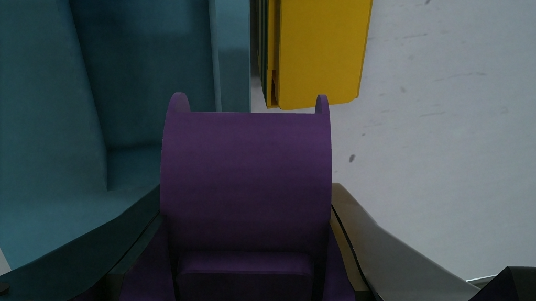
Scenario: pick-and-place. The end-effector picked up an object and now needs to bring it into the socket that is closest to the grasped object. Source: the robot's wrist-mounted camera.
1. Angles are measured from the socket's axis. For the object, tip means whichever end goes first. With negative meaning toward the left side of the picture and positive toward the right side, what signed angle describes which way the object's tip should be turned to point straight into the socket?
-12°
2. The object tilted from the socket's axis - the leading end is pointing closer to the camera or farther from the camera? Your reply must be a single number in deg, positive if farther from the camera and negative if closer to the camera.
2
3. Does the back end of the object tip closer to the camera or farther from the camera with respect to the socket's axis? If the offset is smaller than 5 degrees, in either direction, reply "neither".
neither
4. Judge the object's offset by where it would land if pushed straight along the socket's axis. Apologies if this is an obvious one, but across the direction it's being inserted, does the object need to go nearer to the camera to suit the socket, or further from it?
nearer
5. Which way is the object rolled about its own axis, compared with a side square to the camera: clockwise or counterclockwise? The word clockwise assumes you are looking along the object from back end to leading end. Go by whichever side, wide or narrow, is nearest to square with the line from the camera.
counterclockwise
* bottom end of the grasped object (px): (253, 160)
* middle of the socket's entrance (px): (153, 99)
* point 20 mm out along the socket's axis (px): (158, 151)
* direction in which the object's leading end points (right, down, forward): [0.02, -0.70, 0.72]
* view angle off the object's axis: 45 degrees
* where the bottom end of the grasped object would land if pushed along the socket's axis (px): (239, 103)
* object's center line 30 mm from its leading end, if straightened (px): (277, 256)
